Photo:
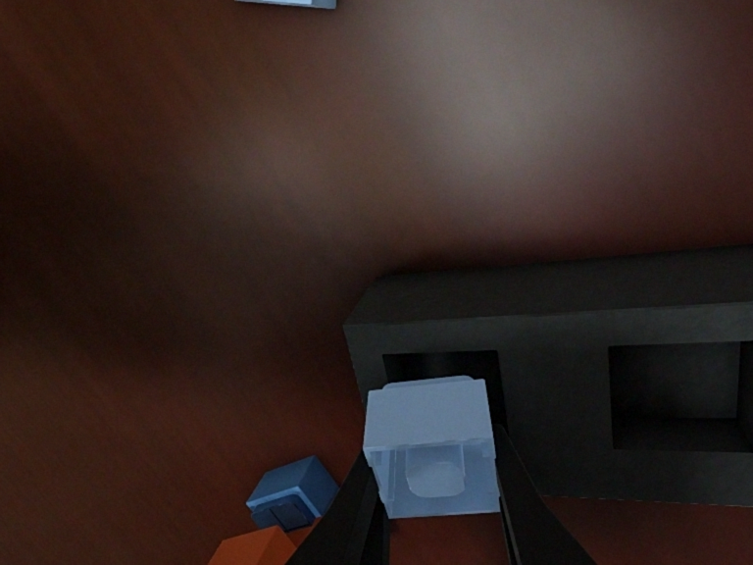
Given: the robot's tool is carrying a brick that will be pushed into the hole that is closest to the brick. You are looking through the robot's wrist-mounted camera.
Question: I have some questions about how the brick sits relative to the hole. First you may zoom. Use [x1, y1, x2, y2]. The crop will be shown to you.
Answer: [320, 280, 590, 550]
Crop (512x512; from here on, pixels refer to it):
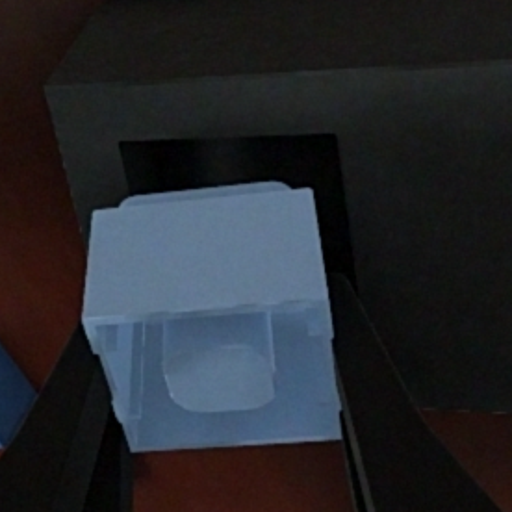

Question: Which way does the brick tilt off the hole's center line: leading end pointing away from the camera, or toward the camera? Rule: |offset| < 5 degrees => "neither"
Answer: Toward

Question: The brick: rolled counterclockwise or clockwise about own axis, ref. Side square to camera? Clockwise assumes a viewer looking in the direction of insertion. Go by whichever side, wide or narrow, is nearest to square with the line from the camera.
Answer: Counterclockwise

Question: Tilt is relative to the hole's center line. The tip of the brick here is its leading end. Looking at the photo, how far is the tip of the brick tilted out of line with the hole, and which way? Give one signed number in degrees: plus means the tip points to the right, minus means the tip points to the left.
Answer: -13°

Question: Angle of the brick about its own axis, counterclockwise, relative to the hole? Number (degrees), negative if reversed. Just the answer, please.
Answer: -2

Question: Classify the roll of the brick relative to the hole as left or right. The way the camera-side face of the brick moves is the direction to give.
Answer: Right

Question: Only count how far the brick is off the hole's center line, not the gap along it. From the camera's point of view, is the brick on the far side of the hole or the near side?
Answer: The far side

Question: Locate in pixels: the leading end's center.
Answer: (215, 245)

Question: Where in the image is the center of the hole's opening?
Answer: (239, 229)

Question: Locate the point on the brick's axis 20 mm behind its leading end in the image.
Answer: (219, 356)

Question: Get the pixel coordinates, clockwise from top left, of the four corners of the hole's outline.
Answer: (117, 141), (336, 133), (361, 316), (156, 311)

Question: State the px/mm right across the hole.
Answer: 6.4

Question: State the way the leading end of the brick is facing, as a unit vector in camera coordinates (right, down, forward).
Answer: [0.06, -0.58, 0.81]

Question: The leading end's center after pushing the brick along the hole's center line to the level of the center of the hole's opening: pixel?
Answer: (220, 227)
